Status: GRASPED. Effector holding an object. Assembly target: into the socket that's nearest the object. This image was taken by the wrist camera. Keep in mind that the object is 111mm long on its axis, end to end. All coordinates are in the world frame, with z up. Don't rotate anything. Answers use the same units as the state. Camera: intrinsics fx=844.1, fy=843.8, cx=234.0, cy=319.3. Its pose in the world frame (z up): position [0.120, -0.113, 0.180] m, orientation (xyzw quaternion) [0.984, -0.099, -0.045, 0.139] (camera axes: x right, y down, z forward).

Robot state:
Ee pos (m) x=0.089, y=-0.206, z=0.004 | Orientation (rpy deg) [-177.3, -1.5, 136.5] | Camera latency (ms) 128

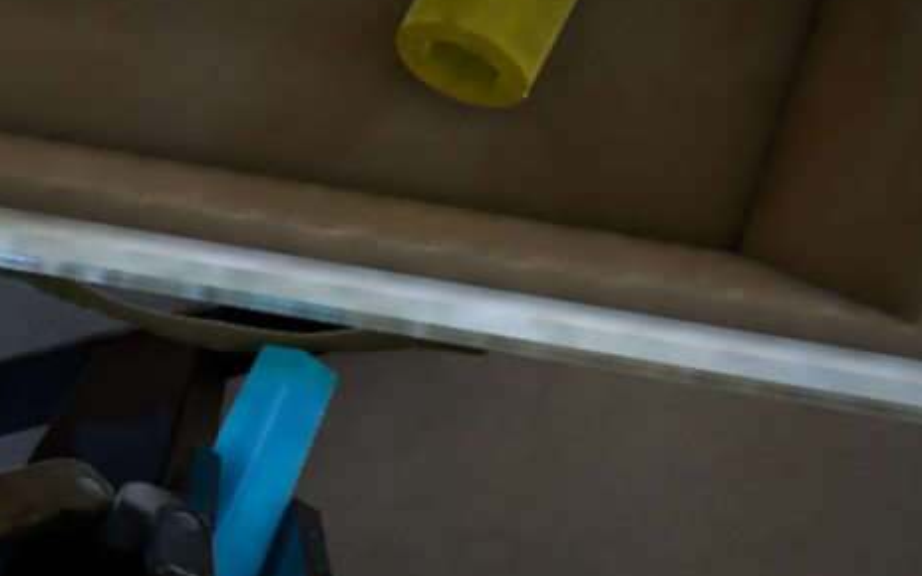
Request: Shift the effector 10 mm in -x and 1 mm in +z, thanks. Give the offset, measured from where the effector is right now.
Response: x=-0.010, y=0.000, z=0.001
